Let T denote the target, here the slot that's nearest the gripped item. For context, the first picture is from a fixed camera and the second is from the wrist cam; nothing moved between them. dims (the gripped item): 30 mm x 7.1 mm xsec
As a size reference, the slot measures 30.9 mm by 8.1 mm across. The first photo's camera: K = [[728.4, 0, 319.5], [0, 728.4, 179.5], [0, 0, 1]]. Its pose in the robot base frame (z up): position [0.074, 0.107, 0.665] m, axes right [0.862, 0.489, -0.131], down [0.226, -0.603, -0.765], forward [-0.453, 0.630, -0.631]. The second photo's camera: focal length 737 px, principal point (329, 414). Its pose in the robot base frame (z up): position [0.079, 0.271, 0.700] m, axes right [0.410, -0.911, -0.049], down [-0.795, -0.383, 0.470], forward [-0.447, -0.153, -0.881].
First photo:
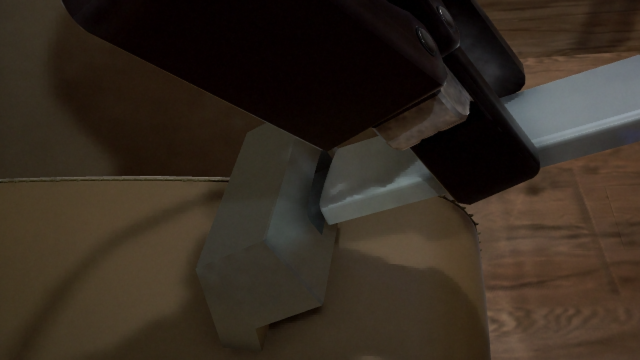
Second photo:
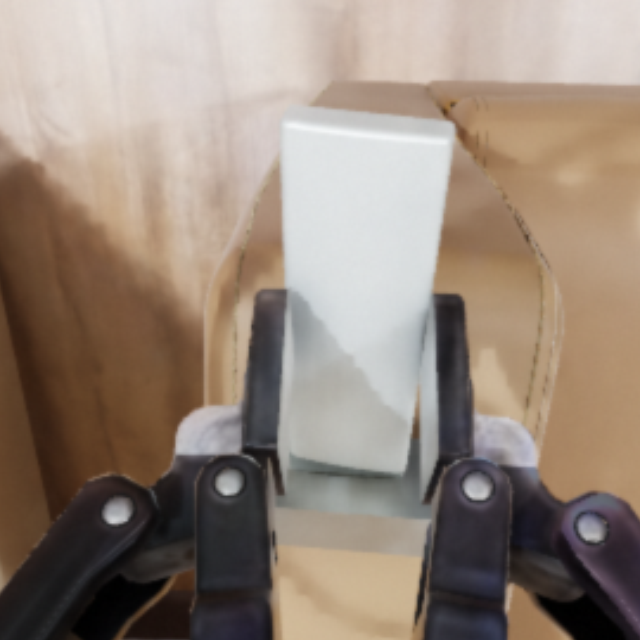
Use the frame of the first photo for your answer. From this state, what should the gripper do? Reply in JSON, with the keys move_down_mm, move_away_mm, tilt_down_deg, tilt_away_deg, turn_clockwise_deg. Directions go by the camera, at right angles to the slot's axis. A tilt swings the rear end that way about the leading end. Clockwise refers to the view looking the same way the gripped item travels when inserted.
{"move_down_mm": 0.1, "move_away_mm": 0.9, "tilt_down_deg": -7, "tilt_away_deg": -4, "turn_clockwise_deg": -6}
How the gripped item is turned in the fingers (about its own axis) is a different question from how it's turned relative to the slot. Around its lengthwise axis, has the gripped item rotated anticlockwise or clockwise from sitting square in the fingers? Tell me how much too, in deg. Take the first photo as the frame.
Clockwise, 9°
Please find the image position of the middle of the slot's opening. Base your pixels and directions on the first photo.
(321, 187)
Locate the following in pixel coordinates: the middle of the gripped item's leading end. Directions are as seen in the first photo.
(331, 183)
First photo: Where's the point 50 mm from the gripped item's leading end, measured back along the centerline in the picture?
(512, 130)
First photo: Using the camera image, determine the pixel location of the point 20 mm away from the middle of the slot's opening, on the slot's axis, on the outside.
(383, 160)
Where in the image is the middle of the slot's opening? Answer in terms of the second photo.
(345, 463)
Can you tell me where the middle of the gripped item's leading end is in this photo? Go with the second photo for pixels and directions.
(348, 458)
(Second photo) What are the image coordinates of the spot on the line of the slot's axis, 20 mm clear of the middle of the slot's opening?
(347, 420)
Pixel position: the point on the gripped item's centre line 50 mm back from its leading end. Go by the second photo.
(356, 304)
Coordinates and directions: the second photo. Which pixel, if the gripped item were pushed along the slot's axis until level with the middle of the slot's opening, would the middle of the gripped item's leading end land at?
(347, 465)
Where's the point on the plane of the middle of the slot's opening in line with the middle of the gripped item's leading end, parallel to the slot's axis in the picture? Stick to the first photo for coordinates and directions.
(320, 187)
